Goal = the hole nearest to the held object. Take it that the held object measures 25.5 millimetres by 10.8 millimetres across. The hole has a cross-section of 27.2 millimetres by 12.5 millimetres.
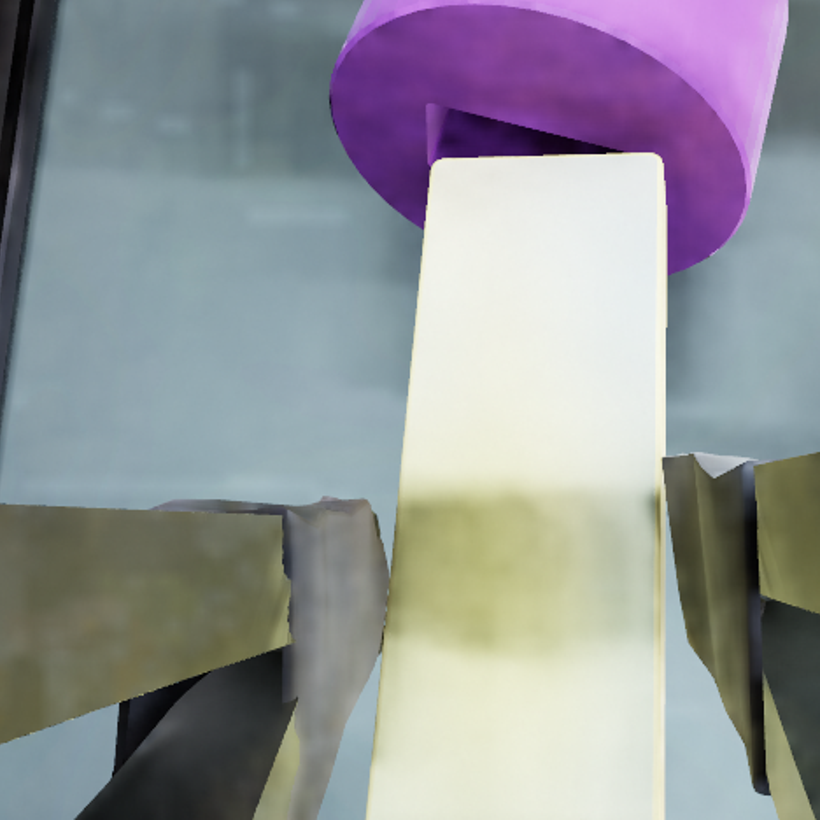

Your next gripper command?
Tilt the held object's back end 12° left and 2° toward the camera, pivoting on its leading end. Turn it 10° clockwise, as seen from its back end. Move the held object 2.4 mm left and 7.3 mm away from the camera. Then push it straight in.

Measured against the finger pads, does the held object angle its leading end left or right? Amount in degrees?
5° right

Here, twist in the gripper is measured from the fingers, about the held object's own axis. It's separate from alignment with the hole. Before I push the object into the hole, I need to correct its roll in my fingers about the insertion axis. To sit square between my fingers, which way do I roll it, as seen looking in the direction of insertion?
Clockwise

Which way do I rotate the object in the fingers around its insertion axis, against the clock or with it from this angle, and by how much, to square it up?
With the clock, 5°

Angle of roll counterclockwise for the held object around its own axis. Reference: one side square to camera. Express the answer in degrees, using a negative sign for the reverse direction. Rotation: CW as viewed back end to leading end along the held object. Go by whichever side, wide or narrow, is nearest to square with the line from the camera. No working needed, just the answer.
8
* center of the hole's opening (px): [535, 162]
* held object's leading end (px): [551, 180]
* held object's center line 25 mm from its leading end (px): [541, 384]
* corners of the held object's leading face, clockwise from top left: [430, 156], [662, 150], [666, 202], [449, 207]
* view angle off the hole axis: 54°
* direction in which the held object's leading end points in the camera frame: [0.04, -0.90, 0.44]
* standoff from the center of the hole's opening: 7.0 mm
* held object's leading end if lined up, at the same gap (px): [520, 208]
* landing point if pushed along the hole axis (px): [566, 133]
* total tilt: 13°
